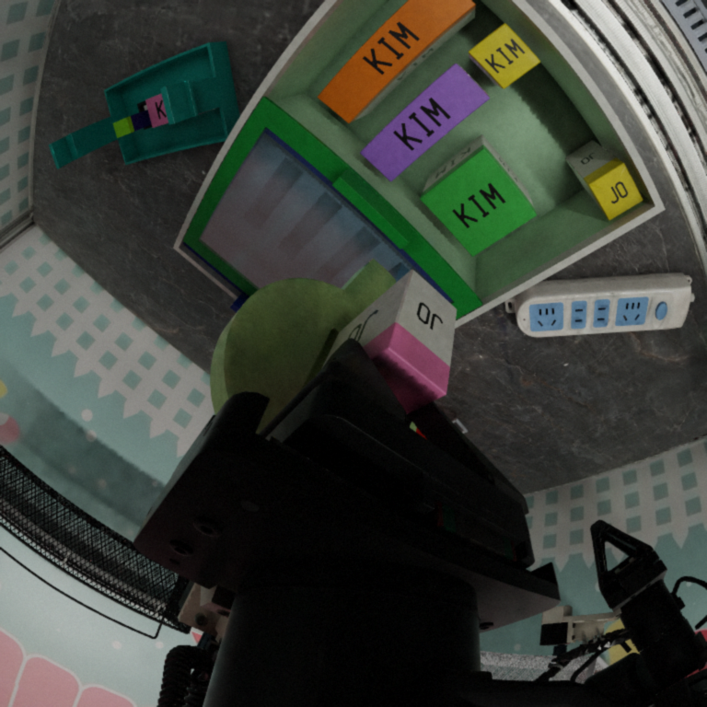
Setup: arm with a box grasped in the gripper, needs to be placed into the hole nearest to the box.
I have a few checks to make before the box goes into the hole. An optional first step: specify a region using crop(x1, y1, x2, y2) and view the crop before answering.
crop(240, 250, 510, 520)
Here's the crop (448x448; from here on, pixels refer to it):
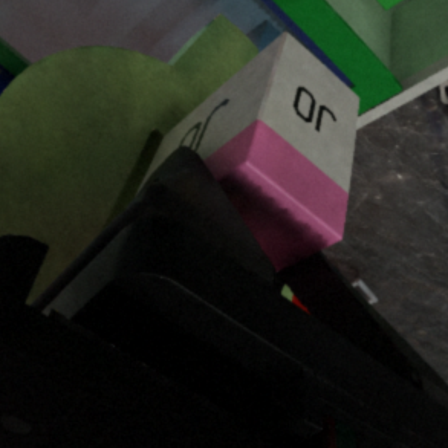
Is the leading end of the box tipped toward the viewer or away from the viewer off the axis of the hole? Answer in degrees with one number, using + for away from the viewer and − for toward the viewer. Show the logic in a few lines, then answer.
If it were straight, the box would be seen about 44° from end-on
It's seen about 43° from end-on
Its tail end leans 44 - 43 = 1° toward the viewer, so its leading end points away from the viewer
Answer: 1
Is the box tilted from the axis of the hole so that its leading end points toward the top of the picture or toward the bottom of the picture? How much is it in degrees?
down, 4 deg
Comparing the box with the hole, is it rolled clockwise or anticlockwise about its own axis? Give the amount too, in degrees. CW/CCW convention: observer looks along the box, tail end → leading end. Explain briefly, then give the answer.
Across its leading end, its midline runs from [136, 192] to [211, 246]
Matched to the hole, that would run from [136, 192] to [211, 246]
So it's rolled about 0°
Answer: 0 deg
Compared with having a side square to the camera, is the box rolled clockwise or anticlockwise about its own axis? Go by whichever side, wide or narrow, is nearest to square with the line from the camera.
anticlockwise
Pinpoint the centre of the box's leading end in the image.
[174, 220]
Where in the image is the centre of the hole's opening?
[162, 214]
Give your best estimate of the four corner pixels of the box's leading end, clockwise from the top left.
[163, 135], [231, 187], [188, 315], [104, 260]
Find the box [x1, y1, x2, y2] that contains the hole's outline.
[89, 126, 219, 312]
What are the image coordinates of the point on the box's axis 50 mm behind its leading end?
[286, 143]
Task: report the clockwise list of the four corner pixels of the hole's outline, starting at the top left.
[153, 126], [219, 182], [172, 312], [89, 253]
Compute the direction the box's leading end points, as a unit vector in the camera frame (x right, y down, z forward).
[-0.58, 0.44, 0.69]
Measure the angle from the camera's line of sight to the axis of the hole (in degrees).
43 deg
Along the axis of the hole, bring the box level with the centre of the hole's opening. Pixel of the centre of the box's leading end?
[167, 223]
